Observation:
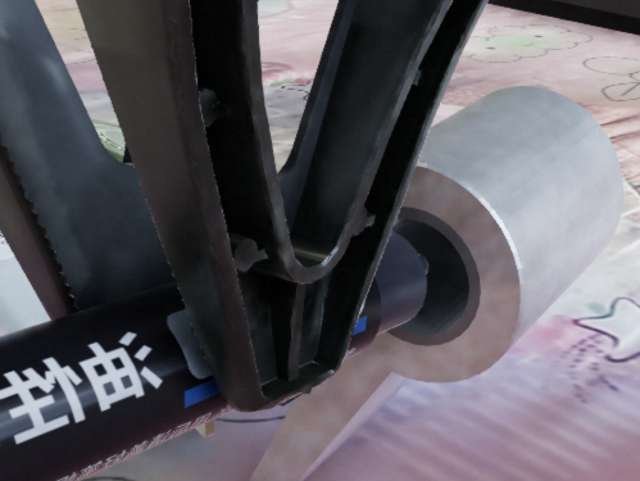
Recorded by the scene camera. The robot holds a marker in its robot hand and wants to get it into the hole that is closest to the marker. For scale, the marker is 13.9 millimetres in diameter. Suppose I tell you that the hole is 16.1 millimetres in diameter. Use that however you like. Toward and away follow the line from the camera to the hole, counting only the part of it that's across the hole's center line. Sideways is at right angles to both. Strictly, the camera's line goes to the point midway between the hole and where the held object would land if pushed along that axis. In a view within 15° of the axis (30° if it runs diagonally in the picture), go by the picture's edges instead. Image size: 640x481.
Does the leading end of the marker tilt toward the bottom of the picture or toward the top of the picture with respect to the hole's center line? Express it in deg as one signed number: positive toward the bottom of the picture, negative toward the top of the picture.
+10

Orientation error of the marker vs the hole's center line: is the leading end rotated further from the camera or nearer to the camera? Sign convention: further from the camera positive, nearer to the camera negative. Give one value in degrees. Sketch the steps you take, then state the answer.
If it were straight, the marker would be seen about 35° from end-on
It's seen about 37° from end-on
Its tail end leans 37 - 35 = 2° further from the camera, so its leading end points nearer to the camera
Answer: -2

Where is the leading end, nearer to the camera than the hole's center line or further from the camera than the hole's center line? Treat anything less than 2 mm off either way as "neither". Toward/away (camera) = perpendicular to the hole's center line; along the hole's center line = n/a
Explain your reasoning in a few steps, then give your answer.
Leading end at [422, 263], hole at [413, 278]
Gap along the axis ≈ 2.6 mm
Pushed straight in, it lands at [431, 256]
Its miss has a component of 27.6 px nearer to the camera
Scale that way ≈ 6.34 px/mm
Offset = 27.6 / 6.34 = 4.4 mm
Answer: Nearer
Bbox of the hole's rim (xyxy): [360, 218, 468, 335]
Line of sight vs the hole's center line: 36°
